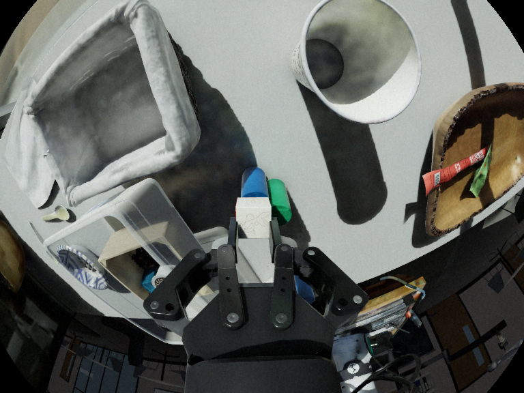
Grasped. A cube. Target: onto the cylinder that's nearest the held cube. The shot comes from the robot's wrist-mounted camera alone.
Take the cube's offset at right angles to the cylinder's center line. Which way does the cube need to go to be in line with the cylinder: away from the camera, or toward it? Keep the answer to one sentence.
It needs to go toward the camera.

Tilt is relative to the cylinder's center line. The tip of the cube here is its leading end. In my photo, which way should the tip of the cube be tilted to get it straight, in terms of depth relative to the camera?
Toward the camera

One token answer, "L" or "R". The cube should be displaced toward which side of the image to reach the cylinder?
R
